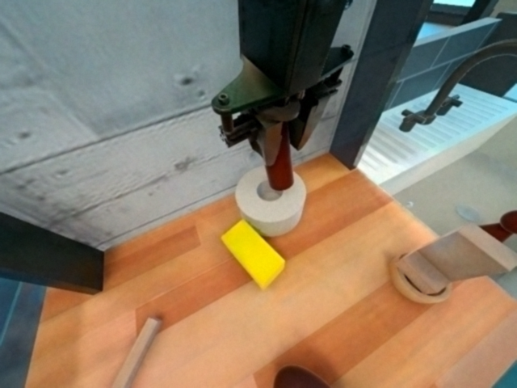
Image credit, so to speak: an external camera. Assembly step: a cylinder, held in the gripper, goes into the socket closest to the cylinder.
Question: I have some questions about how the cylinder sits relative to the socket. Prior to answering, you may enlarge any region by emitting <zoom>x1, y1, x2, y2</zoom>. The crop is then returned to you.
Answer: <zoom>220, 130, 320, 230</zoom>
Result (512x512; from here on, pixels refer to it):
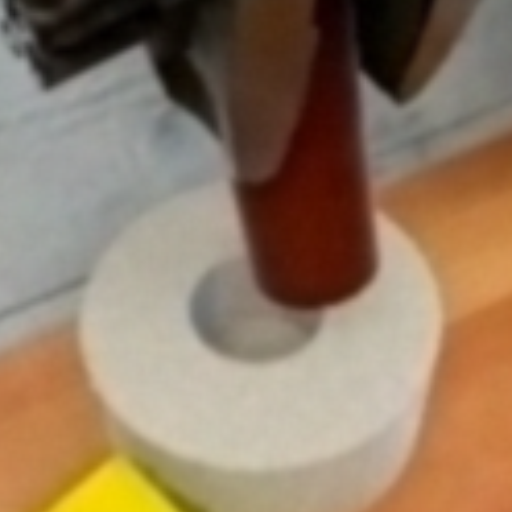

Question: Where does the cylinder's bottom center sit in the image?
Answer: (315, 268)

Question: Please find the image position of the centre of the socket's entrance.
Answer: (256, 305)

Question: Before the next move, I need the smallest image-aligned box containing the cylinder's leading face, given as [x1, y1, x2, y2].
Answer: [253, 229, 380, 311]

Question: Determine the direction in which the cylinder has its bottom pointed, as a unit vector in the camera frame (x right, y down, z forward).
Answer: [0.22, 0.72, 0.65]

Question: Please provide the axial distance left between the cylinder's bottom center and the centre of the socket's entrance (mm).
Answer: 6 mm

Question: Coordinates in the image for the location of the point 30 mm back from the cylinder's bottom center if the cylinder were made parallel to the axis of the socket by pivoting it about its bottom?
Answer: (320, 164)

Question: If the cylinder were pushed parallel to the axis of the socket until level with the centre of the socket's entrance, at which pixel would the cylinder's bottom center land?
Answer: (315, 287)

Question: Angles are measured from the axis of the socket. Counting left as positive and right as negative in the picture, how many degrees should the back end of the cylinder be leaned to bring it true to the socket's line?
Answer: -9°

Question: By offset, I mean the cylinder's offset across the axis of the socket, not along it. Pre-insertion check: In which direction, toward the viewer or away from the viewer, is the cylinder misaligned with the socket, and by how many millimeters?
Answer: Away from the viewer, 5 mm

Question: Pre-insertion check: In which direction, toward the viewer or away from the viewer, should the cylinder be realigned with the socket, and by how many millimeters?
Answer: Toward the viewer, 5 mm

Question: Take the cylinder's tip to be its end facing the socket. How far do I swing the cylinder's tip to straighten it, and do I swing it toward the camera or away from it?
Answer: 12°, away from the camera
